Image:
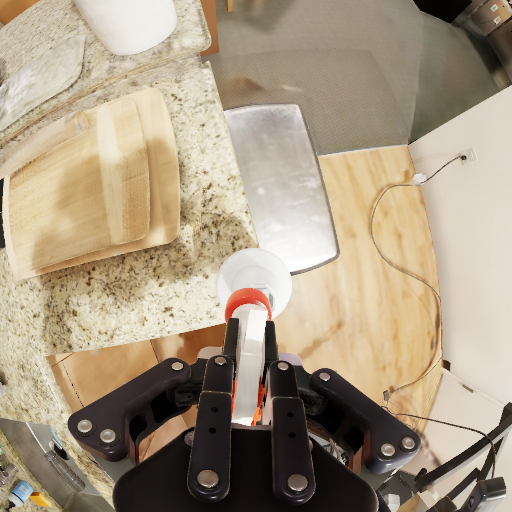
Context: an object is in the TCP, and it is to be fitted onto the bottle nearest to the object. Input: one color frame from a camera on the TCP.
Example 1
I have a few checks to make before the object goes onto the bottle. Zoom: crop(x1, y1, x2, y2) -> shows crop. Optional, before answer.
crop(170, 260, 310, 400)
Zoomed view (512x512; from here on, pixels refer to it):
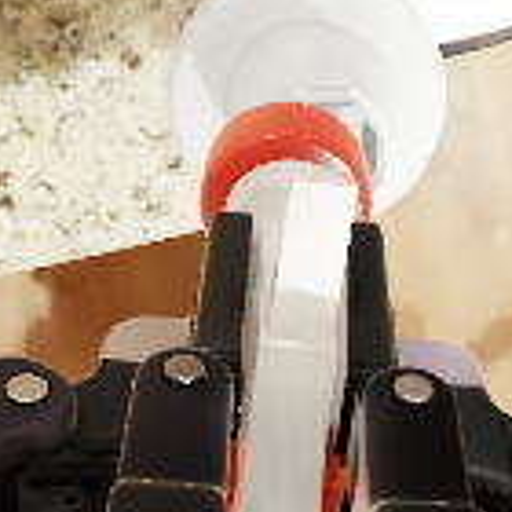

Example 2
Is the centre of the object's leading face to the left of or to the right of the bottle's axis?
Left

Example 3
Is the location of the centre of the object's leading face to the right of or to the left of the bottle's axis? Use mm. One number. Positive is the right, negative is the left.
-9.3
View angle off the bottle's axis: 13°
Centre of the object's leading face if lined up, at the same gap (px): (331, 168)
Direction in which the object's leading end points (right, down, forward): [-0.03, -0.26, 0.97]

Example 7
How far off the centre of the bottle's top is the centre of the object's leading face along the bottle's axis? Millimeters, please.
Hard to tell from nearly end-on: about 4 to 25 mm. A look from the side would settle it.
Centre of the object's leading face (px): (285, 176)
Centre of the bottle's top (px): (329, 161)
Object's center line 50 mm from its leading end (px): (286, 320)

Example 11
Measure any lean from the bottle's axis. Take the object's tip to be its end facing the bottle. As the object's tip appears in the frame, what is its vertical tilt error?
Tip tilted up

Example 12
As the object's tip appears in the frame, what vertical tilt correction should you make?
Tip tilted down

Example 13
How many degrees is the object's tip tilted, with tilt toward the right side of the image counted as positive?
2°
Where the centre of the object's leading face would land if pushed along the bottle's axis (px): (284, 168)
